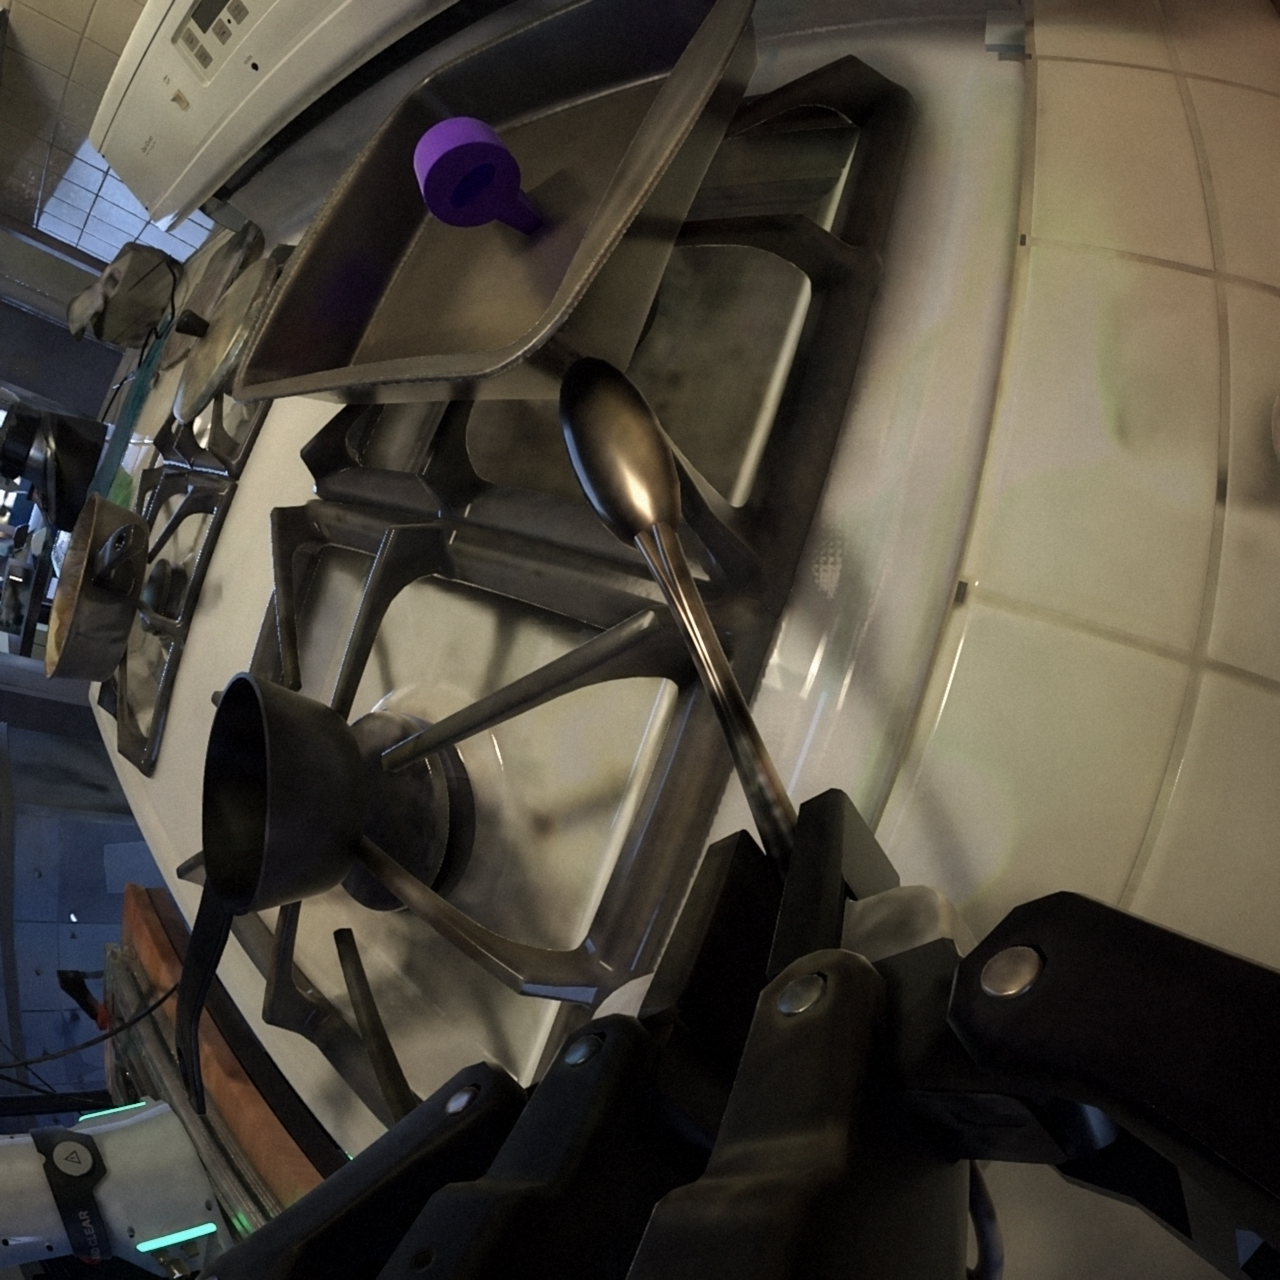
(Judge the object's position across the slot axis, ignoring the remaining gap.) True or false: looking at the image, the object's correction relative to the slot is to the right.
False
